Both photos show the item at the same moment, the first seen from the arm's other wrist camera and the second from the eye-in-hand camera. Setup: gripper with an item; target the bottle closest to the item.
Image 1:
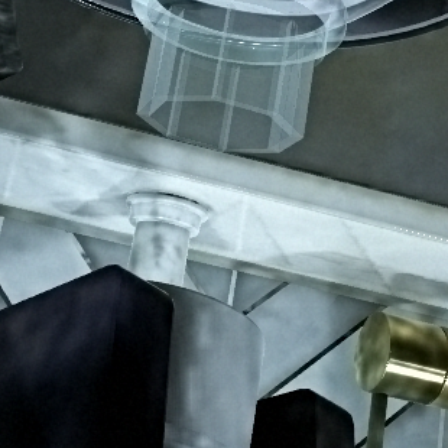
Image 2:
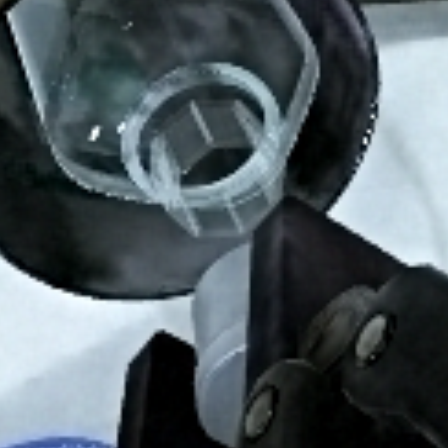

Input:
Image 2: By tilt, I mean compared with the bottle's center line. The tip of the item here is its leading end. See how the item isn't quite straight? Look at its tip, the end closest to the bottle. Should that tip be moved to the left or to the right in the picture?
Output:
Left
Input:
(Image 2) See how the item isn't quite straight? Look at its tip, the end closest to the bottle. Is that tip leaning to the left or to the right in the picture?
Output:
Right
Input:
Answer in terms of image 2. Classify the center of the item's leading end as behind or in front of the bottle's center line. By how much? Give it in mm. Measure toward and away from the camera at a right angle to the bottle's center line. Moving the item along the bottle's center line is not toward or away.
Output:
3 mm behind
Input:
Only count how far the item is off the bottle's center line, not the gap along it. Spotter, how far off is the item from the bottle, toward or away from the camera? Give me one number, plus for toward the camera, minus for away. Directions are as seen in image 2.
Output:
-3 mm
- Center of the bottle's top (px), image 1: (219, 126)
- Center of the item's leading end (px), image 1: (151, 325)
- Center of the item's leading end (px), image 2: (278, 303)
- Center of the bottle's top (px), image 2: (227, 189)
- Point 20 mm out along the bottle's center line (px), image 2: (268, 275)
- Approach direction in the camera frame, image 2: [-0.32, -0.57, 0.76]
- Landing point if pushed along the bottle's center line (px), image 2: (232, 206)
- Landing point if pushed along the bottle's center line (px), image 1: (188, 121)
